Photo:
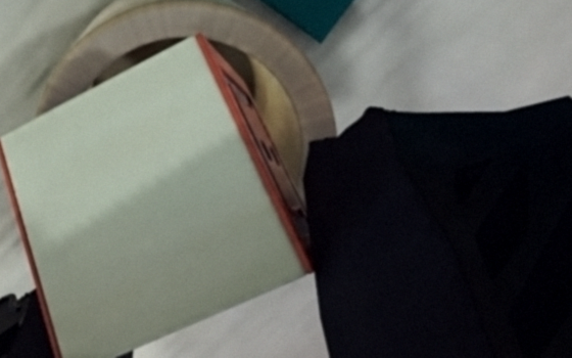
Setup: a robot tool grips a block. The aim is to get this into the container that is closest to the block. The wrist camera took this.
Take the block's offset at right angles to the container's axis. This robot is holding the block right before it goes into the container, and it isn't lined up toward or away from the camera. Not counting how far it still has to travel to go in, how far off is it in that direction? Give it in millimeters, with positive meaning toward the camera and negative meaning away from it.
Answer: -2.1 mm
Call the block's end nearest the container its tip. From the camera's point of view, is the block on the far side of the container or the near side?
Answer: The far side
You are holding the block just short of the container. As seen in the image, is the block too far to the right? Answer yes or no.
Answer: Yes
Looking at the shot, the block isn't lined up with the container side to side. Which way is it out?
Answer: Right
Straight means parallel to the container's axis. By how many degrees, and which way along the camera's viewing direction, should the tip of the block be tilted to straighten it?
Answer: 29° toward the camera
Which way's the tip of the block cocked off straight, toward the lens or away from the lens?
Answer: Away
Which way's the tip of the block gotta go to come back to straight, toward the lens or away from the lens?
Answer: Toward
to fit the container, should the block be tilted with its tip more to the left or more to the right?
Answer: left
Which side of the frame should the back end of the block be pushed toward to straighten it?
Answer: Right
